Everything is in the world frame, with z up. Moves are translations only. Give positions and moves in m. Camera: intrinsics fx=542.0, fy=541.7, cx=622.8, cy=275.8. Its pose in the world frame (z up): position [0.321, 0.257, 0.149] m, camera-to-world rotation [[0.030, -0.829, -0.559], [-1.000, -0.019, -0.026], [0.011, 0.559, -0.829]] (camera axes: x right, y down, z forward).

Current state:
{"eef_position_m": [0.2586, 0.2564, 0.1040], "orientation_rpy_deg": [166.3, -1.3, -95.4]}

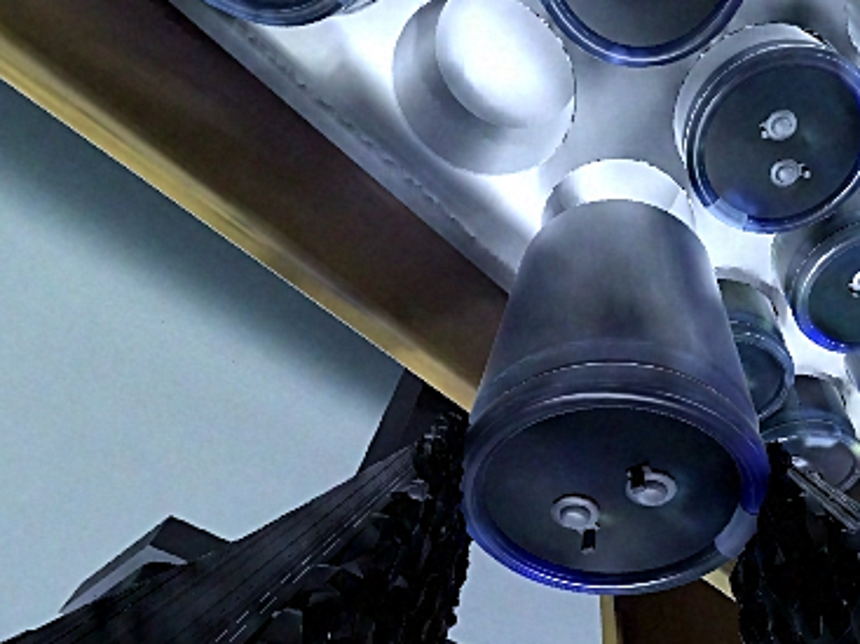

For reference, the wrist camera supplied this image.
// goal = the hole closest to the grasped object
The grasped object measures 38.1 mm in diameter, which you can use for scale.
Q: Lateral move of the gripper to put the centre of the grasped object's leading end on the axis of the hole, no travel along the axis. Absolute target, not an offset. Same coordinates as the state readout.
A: [0.2520, 0.2559, 0.1040]
